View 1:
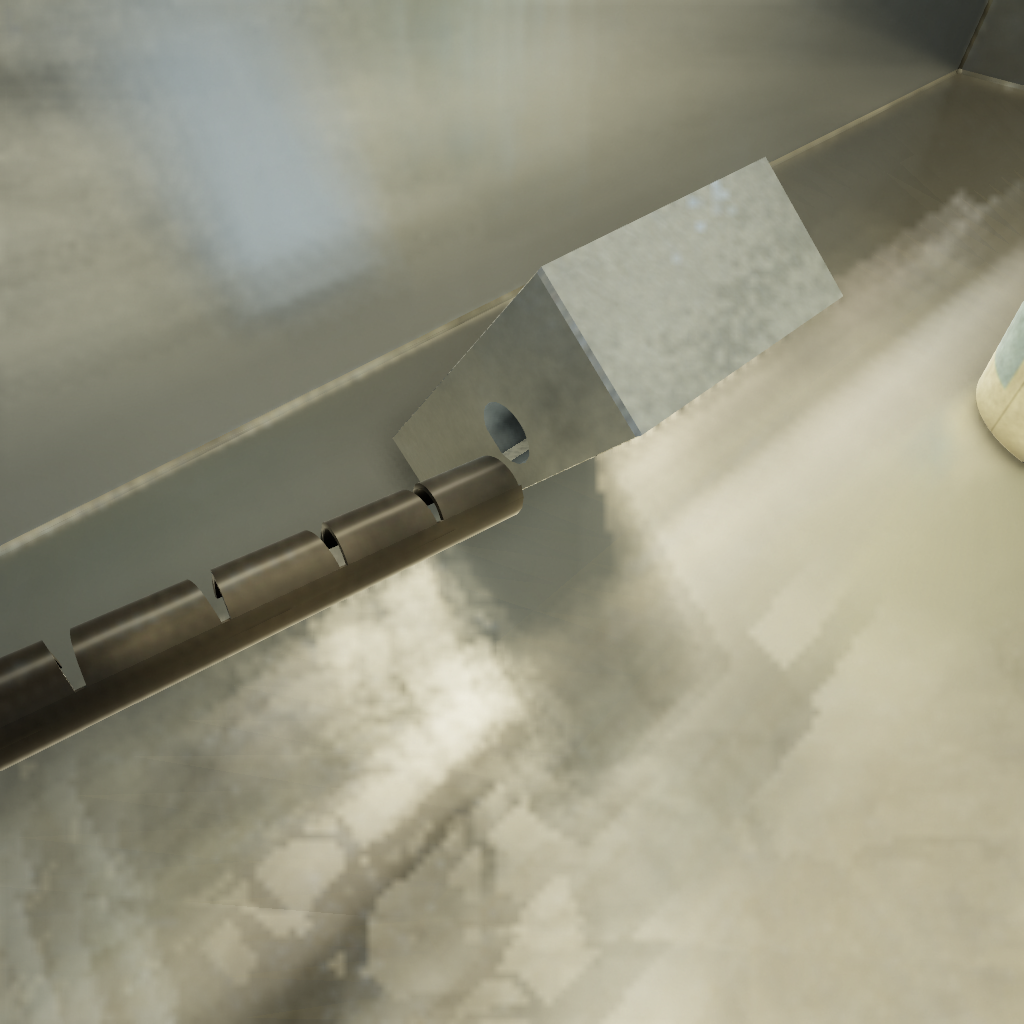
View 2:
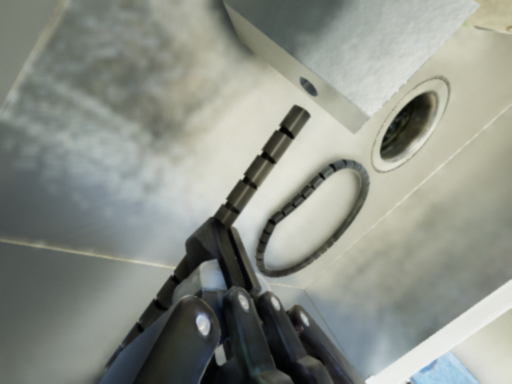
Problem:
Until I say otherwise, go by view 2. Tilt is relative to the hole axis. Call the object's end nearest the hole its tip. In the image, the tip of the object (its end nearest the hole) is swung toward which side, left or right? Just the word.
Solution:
left
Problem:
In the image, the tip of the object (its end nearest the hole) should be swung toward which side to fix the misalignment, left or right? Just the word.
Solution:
right
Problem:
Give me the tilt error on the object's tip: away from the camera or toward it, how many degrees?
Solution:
Away from the camera, 10°
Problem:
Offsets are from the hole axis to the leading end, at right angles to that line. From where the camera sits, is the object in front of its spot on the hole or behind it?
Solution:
behind
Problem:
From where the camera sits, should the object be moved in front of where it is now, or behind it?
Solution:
in front
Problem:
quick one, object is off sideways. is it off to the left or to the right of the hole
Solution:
to the right
